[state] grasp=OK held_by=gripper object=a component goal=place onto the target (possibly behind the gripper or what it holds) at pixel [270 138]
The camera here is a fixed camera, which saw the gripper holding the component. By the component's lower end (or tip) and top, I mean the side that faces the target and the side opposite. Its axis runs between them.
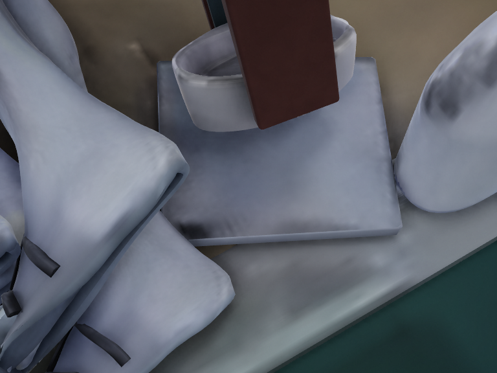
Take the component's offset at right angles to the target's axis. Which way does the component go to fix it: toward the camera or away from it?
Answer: Toward the camera, 4.2 mm.
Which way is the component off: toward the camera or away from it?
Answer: Away from the camera, 4.2 mm.
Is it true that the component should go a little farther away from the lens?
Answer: No
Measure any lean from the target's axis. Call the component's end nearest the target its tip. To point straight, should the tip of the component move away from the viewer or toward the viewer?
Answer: away
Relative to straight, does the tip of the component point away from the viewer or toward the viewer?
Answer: toward
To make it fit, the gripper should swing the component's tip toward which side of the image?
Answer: Left
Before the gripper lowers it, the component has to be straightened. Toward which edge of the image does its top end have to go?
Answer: Right
